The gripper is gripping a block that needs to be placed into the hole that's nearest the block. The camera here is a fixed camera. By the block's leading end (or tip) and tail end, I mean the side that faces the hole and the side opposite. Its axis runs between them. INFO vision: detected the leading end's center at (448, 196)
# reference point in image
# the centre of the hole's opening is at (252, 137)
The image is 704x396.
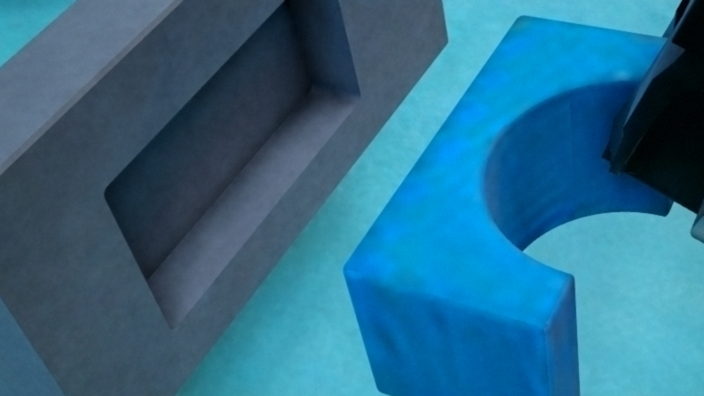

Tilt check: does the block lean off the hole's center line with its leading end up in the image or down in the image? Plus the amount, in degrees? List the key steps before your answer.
Leading end at (448, 196)
20 mm back along its center line: (567, 227)
If it were straight, that would be at (567, 226)
The difference has a component of 1.1 px down in the image
At about 6.71 px/mm, that's 1.1 / 6.71 = 0.2 mm
Its tail end leans asin(0.2 / 20) = 1° that way, so its leading end points up in the image
Answer: 1 degree up
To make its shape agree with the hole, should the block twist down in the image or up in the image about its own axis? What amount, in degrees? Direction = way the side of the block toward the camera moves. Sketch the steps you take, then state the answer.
Across its leading end, its midline runs from (357, 335) to (524, 81)
Matched to the hole, that would run from (356, 333) to (524, 83)
So it's rolled about 1° down in the image
Answer: 1 degree up
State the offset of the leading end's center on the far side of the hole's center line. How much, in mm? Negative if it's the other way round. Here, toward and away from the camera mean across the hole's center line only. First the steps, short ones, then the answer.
Leading end at (448, 196), hole at (252, 137)
Gap along the axis ≈ 33.8 mm
Pushed straight in, it lands at (273, 151)
Its miss has a component of 23.9 px farther from the camera
Scale that way ≈ 3.38 px/mm
Offset = 23.9 / 3.38 = 7.1 mm
Answer: +7.1
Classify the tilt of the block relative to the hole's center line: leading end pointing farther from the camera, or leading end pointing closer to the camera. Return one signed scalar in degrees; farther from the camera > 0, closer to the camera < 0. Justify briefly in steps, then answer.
If it were straight, the block would be seen about 66° from end-on
It's seen about 67° from end-on
Its tail end leans 67 - 66 = 1° farther from the camera, so its leading end points closer to the camera
Answer: -1
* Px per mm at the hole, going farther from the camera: 3.5
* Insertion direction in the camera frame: [-0.86, -0.25, 0.43]
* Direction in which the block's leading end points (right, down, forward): [-0.87, -0.26, 0.42]
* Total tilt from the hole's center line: 1 degree
